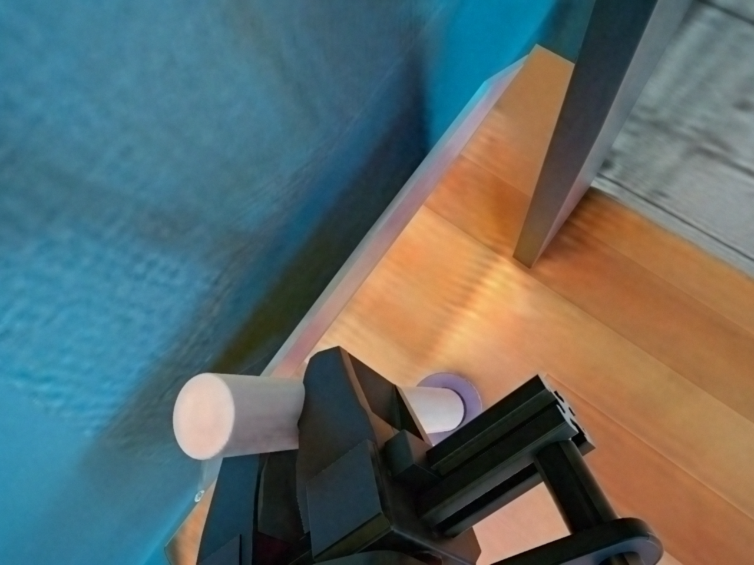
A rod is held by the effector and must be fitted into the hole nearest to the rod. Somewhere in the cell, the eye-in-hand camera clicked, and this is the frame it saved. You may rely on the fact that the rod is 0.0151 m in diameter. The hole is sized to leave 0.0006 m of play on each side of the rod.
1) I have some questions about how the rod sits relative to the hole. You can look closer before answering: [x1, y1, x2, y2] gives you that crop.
[400, 360, 500, 460]
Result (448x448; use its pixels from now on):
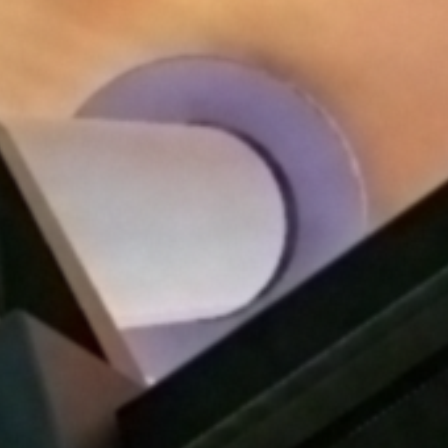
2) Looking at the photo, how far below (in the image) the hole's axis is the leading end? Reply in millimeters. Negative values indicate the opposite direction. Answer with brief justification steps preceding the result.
Leading end at (198, 221), hole at (199, 220)
Gap along the axis ≈ 5.3 mm
Pushed straight in, it lands at (202, 218)
Its miss has a component of 1.2 px toward the top of the picture
Scale that way ≈ 12.34 px/mm
Offset = 1.2 / 12.34 = 0.1 mm
Answer: -0.1
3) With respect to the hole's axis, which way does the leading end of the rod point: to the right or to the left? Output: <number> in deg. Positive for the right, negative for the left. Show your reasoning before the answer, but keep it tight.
Leading end at (198, 221)
20 mm back along its center line: (97, 223)
If it were straight, that would be at (179, 231)
The difference has a component of 82.7 px to the left
At about 13.6 px/mm, that's 82.7 / 13.6 = 6.1 mm
Its tail end leans asin(6.1 / 20) = 18° that way, so its leading end points to the right
Answer: 18
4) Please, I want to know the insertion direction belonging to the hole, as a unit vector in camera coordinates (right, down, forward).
[0.19, 0.19, 0.96]
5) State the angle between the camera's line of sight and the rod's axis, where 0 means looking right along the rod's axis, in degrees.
22
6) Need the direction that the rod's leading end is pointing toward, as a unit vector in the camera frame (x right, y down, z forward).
[0.48, 0.19, 0.86]
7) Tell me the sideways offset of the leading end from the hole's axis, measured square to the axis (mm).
0.3
